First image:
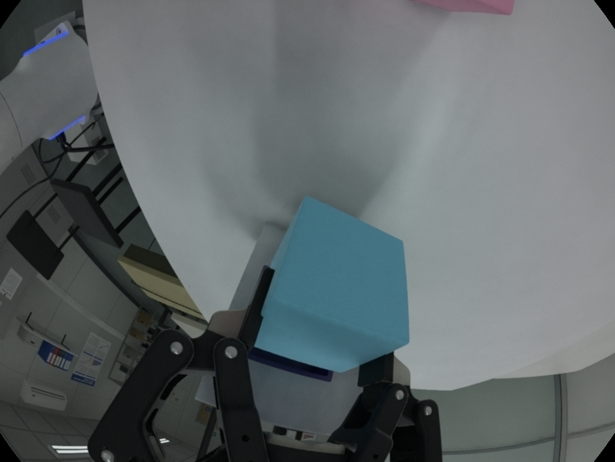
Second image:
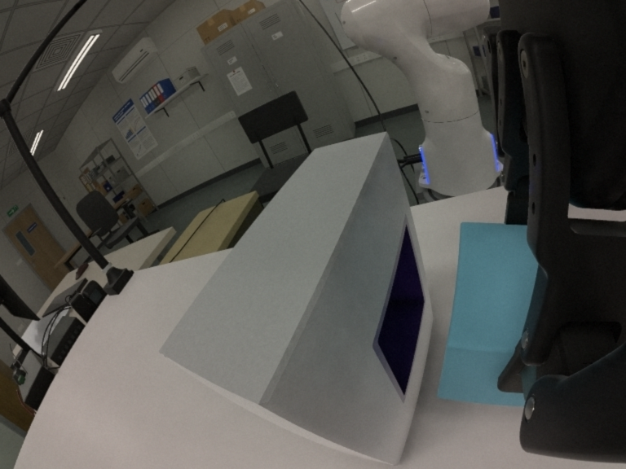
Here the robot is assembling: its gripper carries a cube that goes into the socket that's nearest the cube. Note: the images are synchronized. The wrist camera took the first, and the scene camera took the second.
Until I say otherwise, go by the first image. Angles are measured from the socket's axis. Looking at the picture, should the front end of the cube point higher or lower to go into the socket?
higher
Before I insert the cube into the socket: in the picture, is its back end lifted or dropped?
Lifted
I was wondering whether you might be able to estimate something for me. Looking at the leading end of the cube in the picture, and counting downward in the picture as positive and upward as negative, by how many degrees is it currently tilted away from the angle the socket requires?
+5°
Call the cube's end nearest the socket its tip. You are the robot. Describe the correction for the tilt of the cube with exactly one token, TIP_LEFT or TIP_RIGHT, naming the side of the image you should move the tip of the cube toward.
TIP_RIGHT
